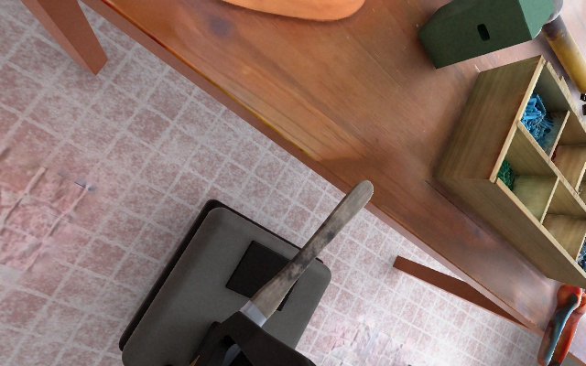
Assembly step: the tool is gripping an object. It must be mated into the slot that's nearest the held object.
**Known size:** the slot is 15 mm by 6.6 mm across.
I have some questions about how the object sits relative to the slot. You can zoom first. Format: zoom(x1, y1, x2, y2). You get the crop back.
zoom(246, 0, 586, 340)
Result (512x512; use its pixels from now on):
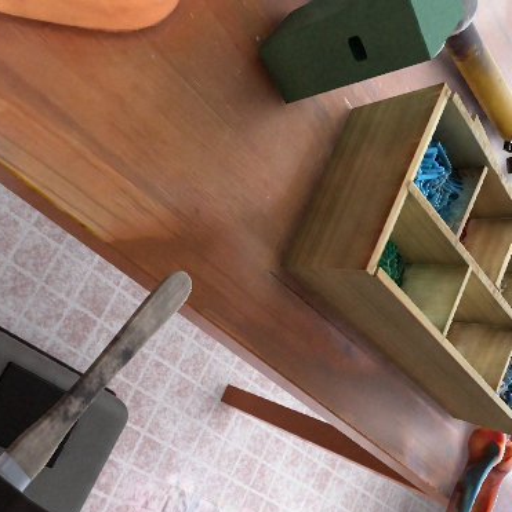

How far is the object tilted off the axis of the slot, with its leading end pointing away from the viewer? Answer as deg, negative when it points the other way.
14

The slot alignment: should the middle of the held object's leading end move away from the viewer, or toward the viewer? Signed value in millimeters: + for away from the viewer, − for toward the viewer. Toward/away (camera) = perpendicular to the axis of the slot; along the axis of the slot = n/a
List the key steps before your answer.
Leading end at (185, 276), slot at (357, 48)
Gap along the axis ≈ 174.5 mm
Pushed straight in, it lands at (371, 42)
Its miss has a component of 12.4 px toward the viewer
Scale that way ≈ 1.95 px/mm
Offset = 12.4 / 1.95 = 6.4 mm
Answer: 6.4

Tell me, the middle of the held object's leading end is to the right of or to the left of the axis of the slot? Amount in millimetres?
4.0 mm right
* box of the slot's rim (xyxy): [348, 35, 366, 61]
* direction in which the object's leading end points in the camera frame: [0.66, -0.60, 0.46]
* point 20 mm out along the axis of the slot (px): (340, 70)
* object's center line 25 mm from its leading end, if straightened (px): (152, 319)
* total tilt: 14°
